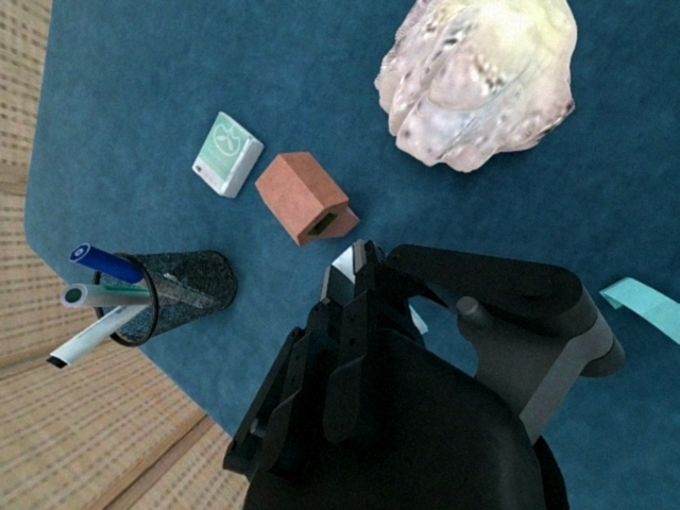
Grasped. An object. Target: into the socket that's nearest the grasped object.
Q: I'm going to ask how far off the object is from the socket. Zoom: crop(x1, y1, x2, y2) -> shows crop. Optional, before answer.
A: crop(280, 180, 390, 290)
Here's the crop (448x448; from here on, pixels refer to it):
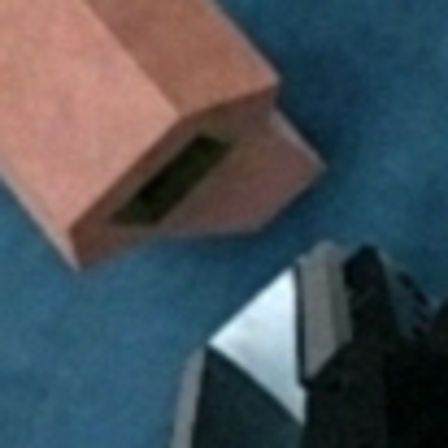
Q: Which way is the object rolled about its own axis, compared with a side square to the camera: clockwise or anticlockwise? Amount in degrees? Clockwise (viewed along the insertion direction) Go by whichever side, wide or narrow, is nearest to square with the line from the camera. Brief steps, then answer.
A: Across its leading end, its midline runs from [226, 323] to [304, 253]
Square to the camera, that would run from [220, 324] to [308, 253]
So it's rolled about 20° anticlockwise
Final answer: 20° anticlockwise
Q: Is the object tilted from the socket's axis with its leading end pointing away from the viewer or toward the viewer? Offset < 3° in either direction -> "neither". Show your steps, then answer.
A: If it were straight, the object would be seen about 83° from end-on
It's seen about 83° from end-on
Its back end leans 83 - 83 = 0°
Final answer: neither
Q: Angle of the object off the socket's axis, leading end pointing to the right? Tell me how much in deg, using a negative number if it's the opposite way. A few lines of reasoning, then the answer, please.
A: Leading end at [264, 289]
10 mm back along its center line: [300, 333]
If it were straight, that would be at [301, 333]
The difference has a component of 0.1 px to the left
At about 5.78 px/mm, that's 0.1 / 5.78 = 0.0 mm
Its back end leans asin(0.0 / 10) = 0° that way
Final answer: 0
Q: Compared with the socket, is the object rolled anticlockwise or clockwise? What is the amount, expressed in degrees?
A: 6° anticlockwise
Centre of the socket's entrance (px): [175, 182]
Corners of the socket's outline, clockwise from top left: [105, 222], [197, 133], [238, 146], [157, 223]
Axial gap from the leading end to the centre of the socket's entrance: 22.4 mm
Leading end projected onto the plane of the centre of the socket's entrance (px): [185, 193]
